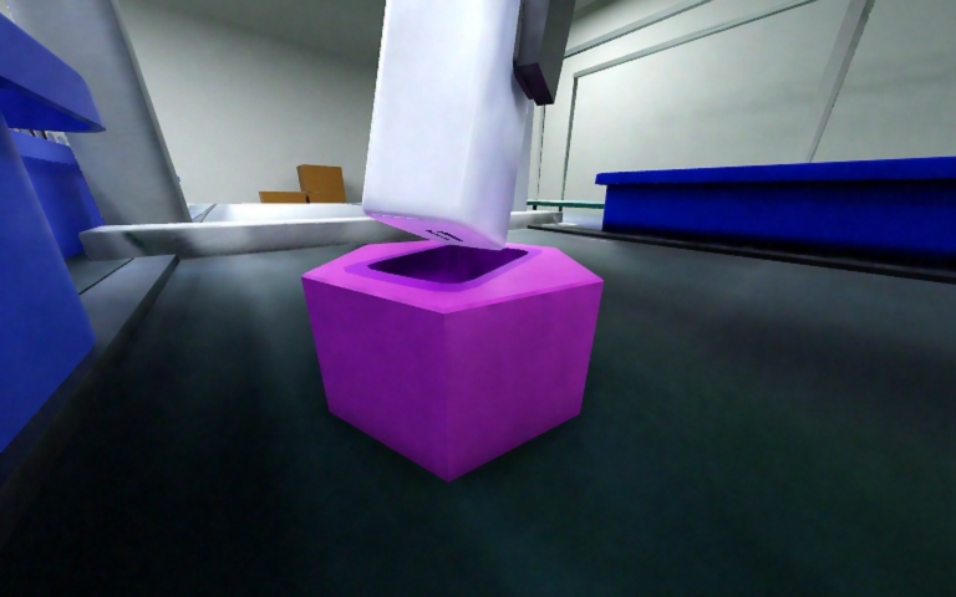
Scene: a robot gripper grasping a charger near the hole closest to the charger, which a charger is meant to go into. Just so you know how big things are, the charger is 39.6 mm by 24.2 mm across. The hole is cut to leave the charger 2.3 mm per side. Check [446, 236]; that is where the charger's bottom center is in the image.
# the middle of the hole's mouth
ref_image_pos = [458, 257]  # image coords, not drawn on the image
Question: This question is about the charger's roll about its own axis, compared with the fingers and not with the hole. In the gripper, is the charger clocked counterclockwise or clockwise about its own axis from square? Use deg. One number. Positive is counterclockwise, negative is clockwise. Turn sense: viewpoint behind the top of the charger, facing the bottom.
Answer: 8
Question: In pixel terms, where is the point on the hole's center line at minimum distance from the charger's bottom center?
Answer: [458, 234]
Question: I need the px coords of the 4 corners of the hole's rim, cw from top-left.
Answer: [356, 266], [458, 242], [534, 250], [457, 287]
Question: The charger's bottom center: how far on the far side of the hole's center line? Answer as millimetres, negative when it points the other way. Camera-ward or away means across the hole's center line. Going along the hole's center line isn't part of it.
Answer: -4.8
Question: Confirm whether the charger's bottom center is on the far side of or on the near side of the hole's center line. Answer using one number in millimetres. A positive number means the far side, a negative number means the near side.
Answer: -4.8
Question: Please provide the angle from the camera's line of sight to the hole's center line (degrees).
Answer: 78
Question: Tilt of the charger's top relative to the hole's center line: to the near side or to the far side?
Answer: far side
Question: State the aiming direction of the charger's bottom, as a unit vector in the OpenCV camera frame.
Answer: [-0.16, 0.98, 0.08]
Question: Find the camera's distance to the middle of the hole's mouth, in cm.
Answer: 7.9 cm
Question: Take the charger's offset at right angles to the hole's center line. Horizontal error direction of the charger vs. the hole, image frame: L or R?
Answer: L
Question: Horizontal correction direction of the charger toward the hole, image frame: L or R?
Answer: R
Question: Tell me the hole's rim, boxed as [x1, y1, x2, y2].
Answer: [356, 242, 534, 287]
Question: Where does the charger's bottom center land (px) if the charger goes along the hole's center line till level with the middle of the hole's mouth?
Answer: [446, 261]
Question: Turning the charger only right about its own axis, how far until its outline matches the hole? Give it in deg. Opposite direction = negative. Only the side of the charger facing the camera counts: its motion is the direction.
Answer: -11
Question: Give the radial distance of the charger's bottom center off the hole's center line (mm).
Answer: 5.7
